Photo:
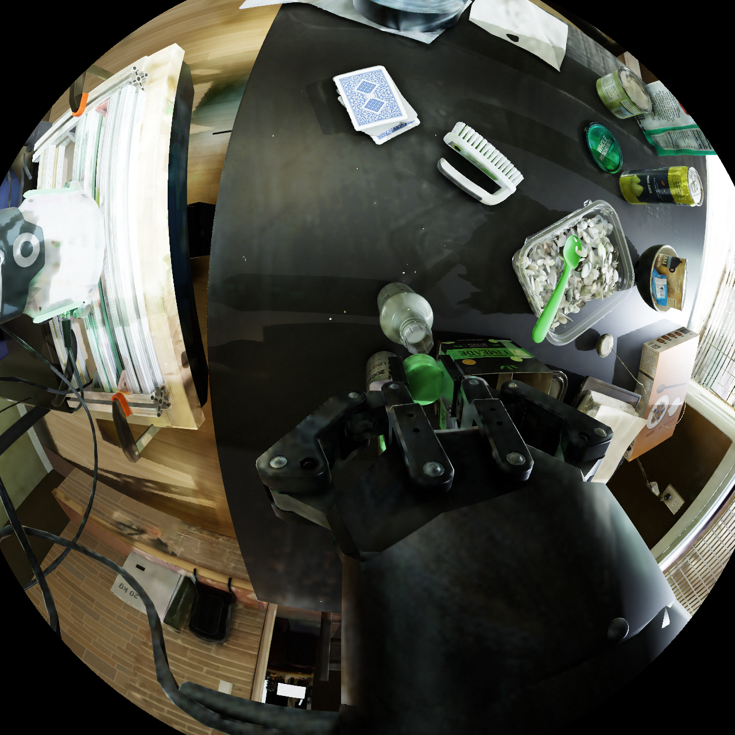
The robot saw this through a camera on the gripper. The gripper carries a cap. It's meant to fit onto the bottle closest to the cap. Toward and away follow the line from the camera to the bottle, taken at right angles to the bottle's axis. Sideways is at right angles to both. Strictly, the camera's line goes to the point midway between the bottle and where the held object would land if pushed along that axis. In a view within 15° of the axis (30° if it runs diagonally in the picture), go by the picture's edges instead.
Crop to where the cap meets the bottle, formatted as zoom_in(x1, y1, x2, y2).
zoom_in(370, 320, 480, 430)
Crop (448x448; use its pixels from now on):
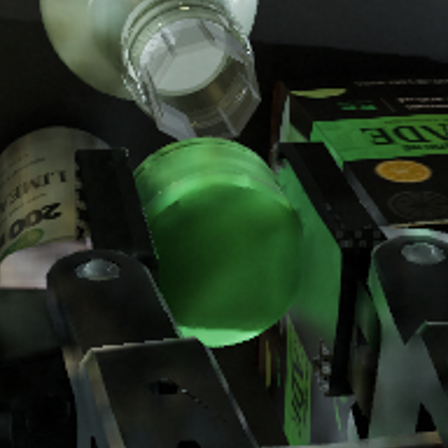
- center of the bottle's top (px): [205, 94]
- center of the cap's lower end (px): [199, 215]
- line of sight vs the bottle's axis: 22°
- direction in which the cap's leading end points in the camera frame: [-0.01, -0.41, 0.91]
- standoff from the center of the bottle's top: 34.0 mm
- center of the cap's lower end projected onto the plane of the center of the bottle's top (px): [165, 131]
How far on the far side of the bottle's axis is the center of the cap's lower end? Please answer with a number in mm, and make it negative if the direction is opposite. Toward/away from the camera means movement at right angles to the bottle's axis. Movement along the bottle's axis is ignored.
3.0
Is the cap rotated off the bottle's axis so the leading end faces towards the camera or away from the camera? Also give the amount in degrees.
0°
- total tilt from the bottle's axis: 0°
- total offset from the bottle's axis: 9.6 mm
